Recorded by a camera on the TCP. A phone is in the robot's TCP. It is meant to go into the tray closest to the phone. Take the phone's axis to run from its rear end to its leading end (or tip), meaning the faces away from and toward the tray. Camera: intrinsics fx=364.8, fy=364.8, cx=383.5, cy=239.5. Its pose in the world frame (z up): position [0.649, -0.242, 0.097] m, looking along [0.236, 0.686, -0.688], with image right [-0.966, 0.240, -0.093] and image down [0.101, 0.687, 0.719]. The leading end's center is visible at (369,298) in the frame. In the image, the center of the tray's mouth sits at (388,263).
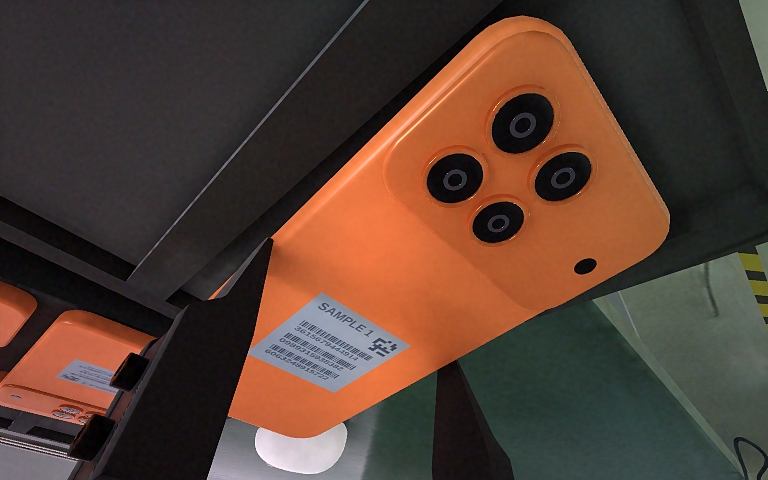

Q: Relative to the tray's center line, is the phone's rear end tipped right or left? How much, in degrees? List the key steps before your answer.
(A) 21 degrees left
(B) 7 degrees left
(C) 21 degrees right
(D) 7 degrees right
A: Leading end at (369,298)
10 mm back along its center line: (370,322)
If it were straight, that would be at (365,325)
The difference has a component of 4.1 px right
At about 3.24 px/mm, that's 4.1 / 3.24 = 1.3 mm
Its rear end leans asin(1.3 / 10) = 7° that way, so its leading end points left
Final answer: D
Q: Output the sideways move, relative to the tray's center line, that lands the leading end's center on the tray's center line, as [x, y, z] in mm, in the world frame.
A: [-1.5, 12.0, 0.0]
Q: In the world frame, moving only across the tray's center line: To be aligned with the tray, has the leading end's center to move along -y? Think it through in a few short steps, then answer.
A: Move right ≈ 5.3 mm, along [-0.95, 0.32, 0.00]
Move farther from the camera ≈ 10.9 mm, along [0.32, 0.95, 0.00]
y: 5.3 × 0.32 + 10.9 × 0.95 = 12.1 mm
Final answer: no
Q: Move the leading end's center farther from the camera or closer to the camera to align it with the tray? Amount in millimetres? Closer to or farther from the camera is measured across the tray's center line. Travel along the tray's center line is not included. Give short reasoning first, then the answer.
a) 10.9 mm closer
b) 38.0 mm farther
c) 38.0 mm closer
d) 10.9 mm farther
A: Leading end at (369,298), tray at (388,263)
Gap along the axis ≈ 25.1 mm
Pushed straight in, it lands at (377,242)
Its miss has a component of 18.6 px closer to the camera
Scale that way ≈ 1.71 px/mm
Offset = 18.6 / 1.71 = 10.9 mm
Final answer: d
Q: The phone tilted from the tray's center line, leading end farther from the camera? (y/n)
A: yes
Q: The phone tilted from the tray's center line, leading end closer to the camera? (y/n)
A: no
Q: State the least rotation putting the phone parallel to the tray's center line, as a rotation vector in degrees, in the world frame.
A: [-6, 10, 0]
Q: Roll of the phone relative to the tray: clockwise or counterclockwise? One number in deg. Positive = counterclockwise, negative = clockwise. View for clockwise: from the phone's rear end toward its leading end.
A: 1
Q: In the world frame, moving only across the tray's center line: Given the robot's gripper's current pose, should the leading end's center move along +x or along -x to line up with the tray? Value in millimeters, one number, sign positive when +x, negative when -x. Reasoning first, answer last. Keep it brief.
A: Move right ≈ 5.3 mm, along [-0.95, 0.32, 0.00]
Move farther from the camera ≈ 10.9 mm, along [0.32, 0.95, 0.00]
x: 5.3 × -0.95 + 10.9 × 0.32 = -1.5 mm
Final answer: -1.5
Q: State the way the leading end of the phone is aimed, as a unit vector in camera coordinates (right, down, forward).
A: [-0.05, -0.62, 0.78]
